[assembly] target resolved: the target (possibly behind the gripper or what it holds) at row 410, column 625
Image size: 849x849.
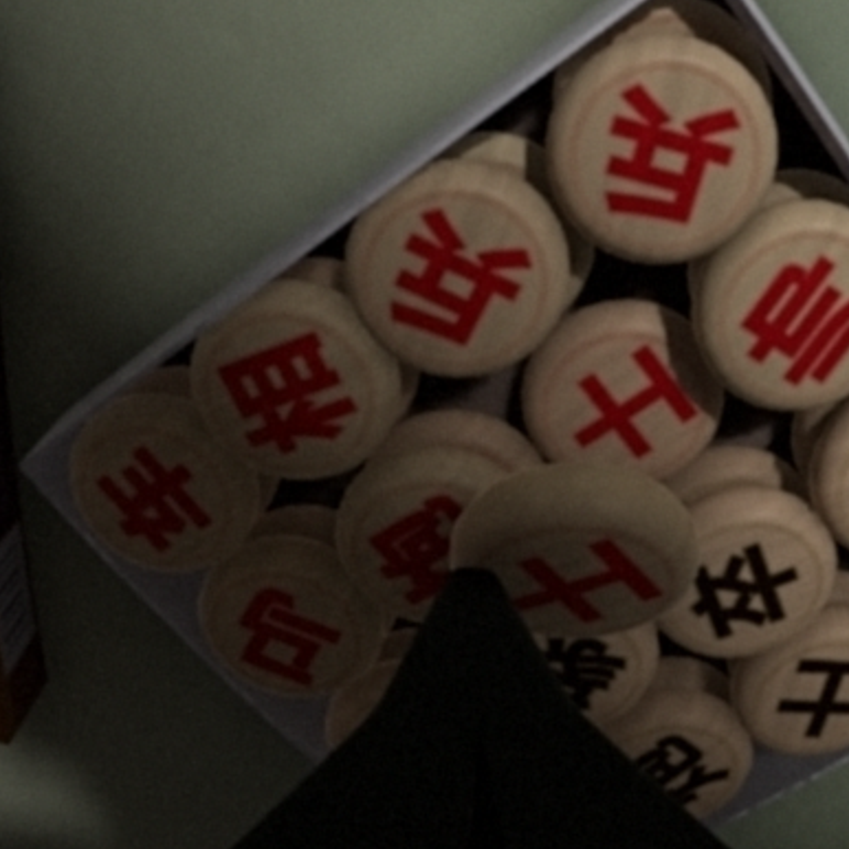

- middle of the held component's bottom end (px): [575, 526]
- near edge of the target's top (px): [616, 321]
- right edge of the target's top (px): [720, 398]
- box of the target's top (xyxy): [529, 321, 720, 492]
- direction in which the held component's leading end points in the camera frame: [0.09, -0.61, 0.79]
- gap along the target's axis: 23.9 mm
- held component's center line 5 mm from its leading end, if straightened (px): [576, 551]
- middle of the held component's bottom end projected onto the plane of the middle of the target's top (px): [570, 427]
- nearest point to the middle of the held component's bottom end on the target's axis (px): [640, 506]
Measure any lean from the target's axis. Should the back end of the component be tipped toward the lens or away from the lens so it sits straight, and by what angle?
Toward the lens, 21°
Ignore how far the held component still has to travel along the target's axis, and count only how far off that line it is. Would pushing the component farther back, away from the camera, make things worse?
Yes
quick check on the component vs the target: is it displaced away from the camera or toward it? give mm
away from the camera, 1.6 mm
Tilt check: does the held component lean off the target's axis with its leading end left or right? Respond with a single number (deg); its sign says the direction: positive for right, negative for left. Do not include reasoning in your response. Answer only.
4
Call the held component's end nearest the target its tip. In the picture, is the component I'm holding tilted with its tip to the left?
No
